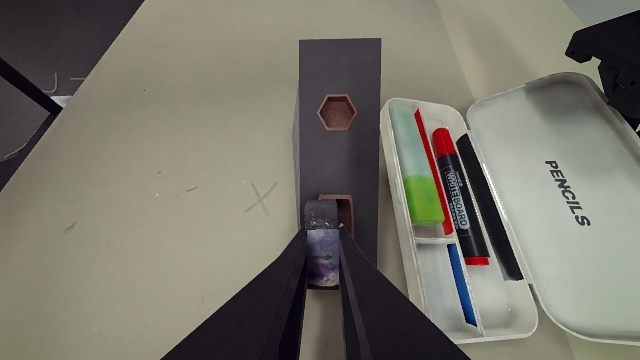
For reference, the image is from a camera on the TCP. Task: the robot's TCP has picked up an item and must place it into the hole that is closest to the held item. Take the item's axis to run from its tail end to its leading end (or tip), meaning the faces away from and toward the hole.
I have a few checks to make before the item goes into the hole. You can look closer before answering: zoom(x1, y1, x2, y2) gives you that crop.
zoom(230, 130, 400, 300)
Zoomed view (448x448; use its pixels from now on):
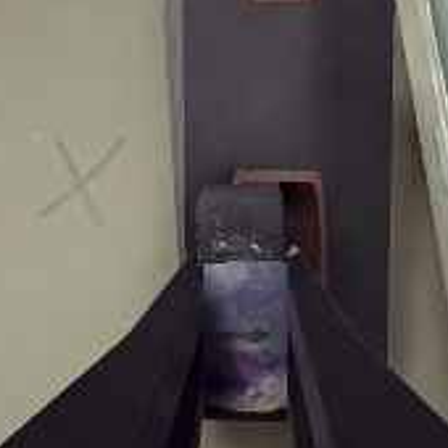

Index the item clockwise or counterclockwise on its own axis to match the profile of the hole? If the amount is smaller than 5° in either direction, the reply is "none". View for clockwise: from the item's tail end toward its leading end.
none

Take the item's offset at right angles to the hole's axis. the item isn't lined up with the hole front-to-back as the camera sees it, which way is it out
forward, toward the camera
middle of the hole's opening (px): (280, 281)
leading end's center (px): (247, 280)
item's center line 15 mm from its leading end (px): (245, 309)
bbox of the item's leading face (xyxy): [202, 182, 293, 376]
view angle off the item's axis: 19°
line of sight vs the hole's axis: 19°
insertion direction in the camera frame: [0.04, -0.07, 1.00]
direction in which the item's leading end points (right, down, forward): [0.04, -0.07, 1.00]
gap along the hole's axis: 1.8 mm
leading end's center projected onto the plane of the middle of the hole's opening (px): (247, 277)
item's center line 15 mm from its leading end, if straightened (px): (245, 309)
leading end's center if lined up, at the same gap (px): (280, 284)
